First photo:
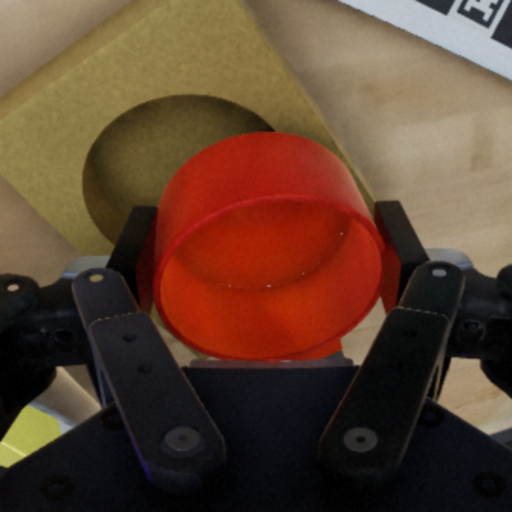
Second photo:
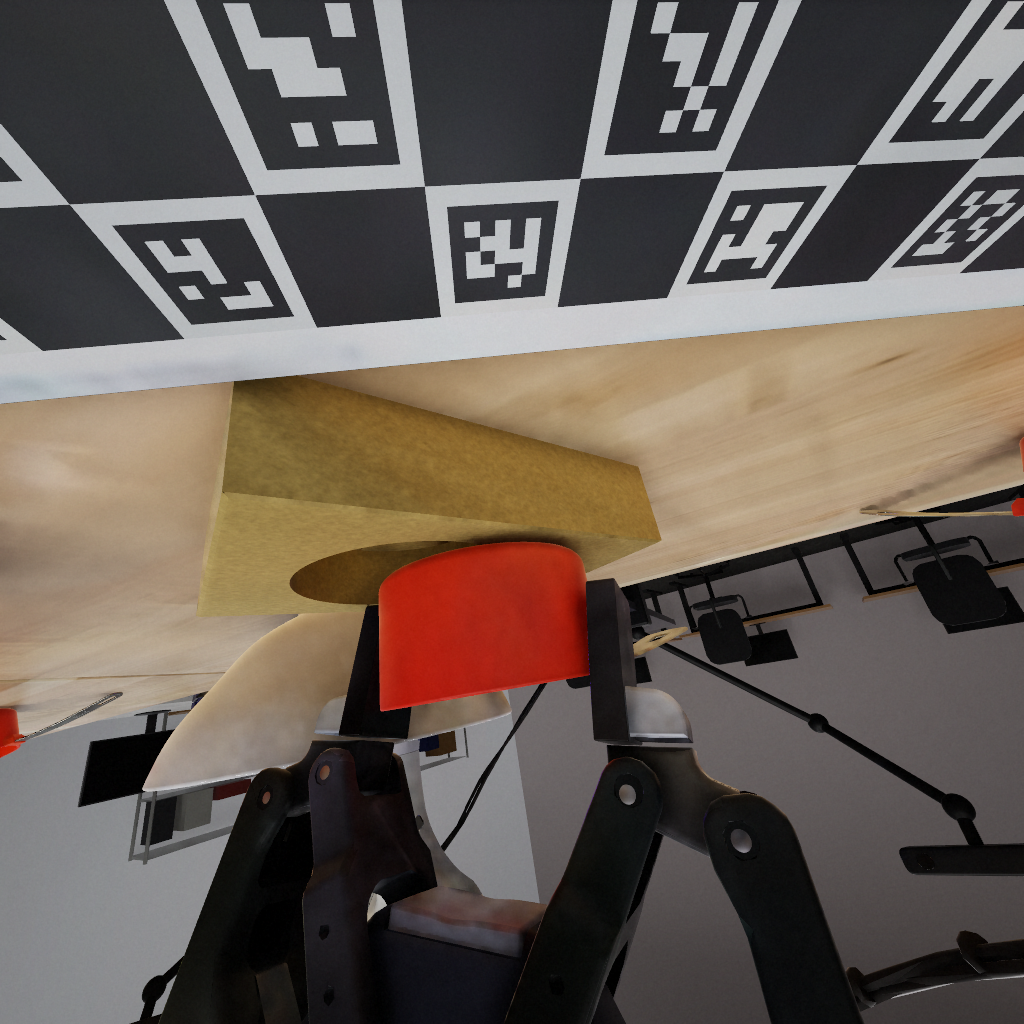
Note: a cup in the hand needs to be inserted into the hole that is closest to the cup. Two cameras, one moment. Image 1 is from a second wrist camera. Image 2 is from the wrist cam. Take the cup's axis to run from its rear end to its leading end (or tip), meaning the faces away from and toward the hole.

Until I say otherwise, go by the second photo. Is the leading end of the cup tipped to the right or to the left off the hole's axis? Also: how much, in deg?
0 degrees
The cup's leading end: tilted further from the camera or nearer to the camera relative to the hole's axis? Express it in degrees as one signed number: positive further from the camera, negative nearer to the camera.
0
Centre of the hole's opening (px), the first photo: (188, 190)
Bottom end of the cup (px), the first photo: (258, 214)
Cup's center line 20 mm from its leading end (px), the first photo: (266, 258)
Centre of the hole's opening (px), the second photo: (407, 578)
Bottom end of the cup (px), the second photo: (482, 573)
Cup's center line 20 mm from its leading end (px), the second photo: (491, 640)
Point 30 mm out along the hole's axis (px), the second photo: (414, 683)
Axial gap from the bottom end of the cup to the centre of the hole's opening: 2.0 mm
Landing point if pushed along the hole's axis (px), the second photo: (481, 567)
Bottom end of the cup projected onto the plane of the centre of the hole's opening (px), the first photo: (257, 211)
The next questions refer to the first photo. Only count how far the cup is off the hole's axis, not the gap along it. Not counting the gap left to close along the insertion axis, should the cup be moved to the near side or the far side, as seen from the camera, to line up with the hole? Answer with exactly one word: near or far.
near
